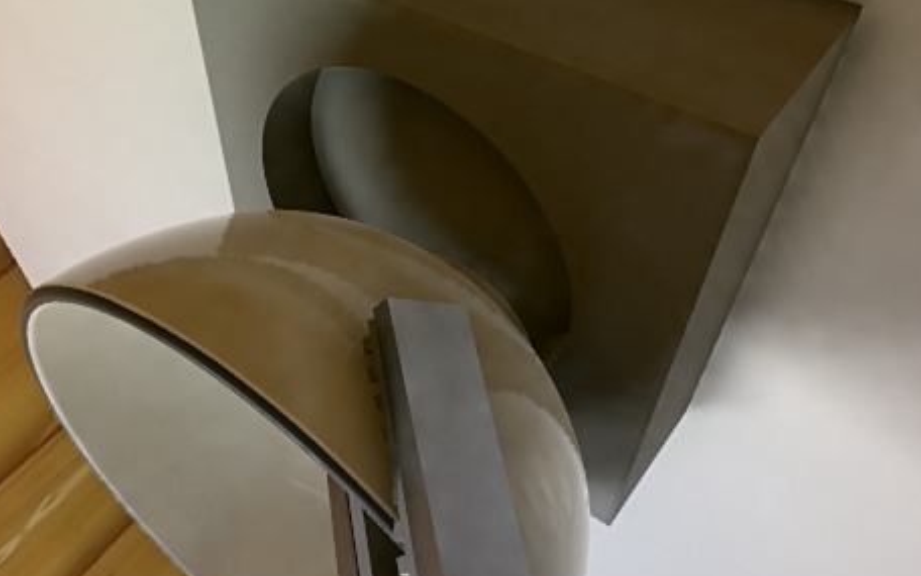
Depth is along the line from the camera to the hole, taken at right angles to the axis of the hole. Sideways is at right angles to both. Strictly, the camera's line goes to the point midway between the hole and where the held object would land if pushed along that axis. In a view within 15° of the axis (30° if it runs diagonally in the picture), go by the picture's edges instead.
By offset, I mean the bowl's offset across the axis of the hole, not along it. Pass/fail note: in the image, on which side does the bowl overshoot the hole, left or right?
Right

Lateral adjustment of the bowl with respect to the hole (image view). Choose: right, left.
Left

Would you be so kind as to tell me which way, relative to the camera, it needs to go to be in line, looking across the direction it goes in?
Toward the camera

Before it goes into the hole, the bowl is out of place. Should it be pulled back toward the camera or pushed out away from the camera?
Pulled back

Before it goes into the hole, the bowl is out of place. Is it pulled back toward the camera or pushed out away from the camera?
Pushed out
